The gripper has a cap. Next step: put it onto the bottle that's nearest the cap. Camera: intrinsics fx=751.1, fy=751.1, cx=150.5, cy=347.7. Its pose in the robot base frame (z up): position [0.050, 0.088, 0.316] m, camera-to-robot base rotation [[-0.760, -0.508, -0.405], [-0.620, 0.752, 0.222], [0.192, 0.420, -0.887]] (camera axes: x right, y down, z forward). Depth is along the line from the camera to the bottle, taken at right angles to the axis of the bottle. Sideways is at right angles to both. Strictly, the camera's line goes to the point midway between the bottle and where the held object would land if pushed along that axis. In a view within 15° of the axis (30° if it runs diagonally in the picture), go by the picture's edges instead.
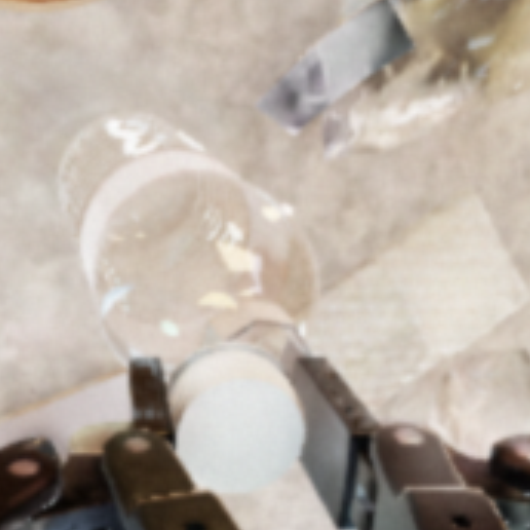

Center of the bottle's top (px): (261, 366)
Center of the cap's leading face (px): (227, 404)
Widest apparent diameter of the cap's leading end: 136 px
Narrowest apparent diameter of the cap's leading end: 120 px
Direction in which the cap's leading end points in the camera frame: [-0.07, -0.37, 0.93]
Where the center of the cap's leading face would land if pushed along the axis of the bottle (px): (221, 394)
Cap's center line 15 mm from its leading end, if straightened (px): (248, 439)
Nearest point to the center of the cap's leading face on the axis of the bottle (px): (269, 376)
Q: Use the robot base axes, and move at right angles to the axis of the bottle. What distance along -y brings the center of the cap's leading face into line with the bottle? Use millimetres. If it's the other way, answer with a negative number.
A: 10.8
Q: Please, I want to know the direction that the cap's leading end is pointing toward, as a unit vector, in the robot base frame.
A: [-0.13, -0.03, -0.99]
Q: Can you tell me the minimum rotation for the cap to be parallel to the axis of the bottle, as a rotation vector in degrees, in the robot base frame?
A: [2, -8, 0]
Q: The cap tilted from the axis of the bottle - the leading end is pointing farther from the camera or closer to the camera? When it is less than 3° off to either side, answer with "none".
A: Farther
